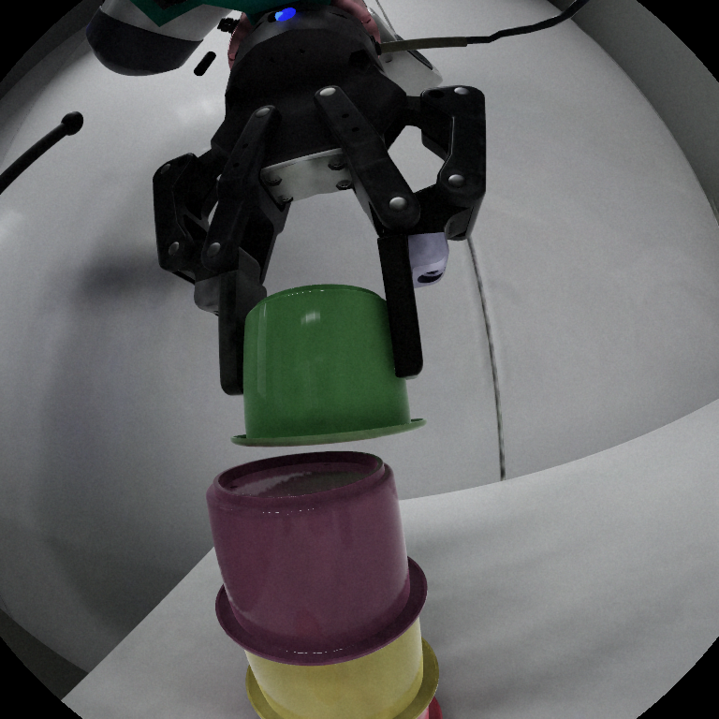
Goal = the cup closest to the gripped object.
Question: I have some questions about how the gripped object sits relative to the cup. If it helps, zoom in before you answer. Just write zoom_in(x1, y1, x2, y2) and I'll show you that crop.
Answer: zoom_in(170, 220, 500, 550)
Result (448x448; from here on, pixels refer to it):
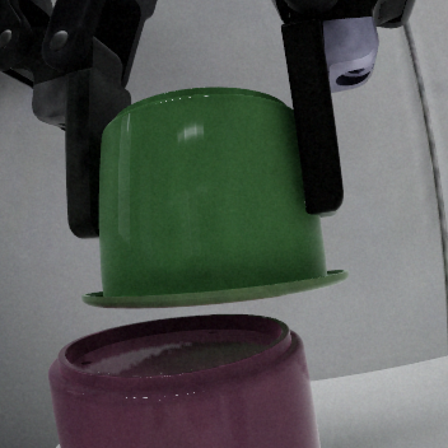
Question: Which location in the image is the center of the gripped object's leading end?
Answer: (216, 294)
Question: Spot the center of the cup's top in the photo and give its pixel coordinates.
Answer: (172, 338)
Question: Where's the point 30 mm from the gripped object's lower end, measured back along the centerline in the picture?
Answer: (203, 153)
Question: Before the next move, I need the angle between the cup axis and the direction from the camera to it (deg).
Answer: 76.4°
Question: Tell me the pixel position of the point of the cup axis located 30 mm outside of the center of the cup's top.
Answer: (154, 175)
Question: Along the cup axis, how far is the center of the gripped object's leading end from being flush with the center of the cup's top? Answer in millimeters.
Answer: 5.7 mm
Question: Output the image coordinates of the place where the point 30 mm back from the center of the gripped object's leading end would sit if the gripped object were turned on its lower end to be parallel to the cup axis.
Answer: (200, 151)
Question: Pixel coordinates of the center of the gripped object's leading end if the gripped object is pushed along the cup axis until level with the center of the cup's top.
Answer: (219, 321)
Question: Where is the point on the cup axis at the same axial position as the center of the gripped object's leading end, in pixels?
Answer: (168, 308)
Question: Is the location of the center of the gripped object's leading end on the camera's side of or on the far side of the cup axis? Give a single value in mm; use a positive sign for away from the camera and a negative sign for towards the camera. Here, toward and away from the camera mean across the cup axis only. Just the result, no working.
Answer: 10.5
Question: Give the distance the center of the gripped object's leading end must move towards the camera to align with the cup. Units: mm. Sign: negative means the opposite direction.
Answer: 10.5
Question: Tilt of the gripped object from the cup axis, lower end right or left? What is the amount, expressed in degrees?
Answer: Left, 1.4°
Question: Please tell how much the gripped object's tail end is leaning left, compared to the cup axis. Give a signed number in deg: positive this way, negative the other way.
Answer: -1.4
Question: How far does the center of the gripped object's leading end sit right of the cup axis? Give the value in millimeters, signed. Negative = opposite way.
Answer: 9.5
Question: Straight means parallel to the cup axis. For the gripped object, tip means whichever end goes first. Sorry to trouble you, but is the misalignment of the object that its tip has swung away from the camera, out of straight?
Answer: No
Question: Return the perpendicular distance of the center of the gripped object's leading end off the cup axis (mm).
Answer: 14.1 mm
